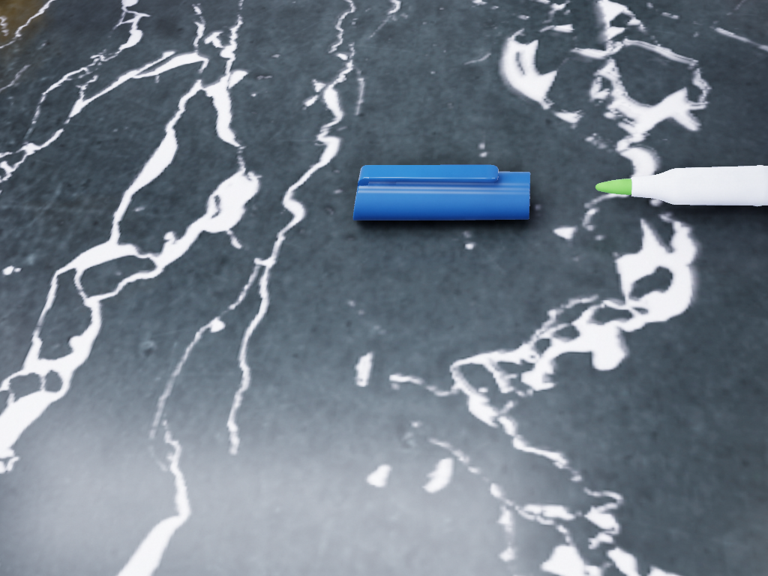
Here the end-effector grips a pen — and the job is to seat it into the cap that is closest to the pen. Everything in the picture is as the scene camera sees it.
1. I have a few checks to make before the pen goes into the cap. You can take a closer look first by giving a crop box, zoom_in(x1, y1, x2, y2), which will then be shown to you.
zoom_in(470, 10, 740, 280)
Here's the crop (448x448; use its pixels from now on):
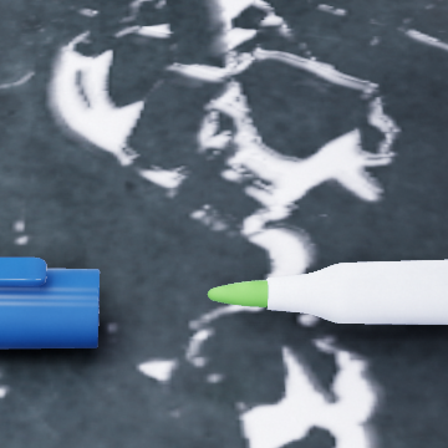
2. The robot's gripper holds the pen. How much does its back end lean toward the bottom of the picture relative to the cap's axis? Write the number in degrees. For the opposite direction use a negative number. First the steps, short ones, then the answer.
Leading end at (207, 294)
20 mm back along its center line: (364, 292)
If it were straight, that would be at (364, 294)
The difference has a component of 1.4 px toward the top of the picture
At about 7.67 px/mm, that's 1.4 / 7.67 = 0.2 mm
Its back end leans asin(0.2 / 20) = 1° that way, so its leading end points toward the bottom of the picture
=> -1
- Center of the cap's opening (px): (98, 308)
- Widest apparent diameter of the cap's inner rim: 67 px
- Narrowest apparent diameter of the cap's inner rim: 1 px
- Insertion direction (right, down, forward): [-0.98, -0.02, 0.18]
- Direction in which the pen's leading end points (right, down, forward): [-0.98, -0.01, 0.17]
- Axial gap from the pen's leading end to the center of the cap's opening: 14.3 mm
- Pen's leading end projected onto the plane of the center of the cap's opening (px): (99, 294)
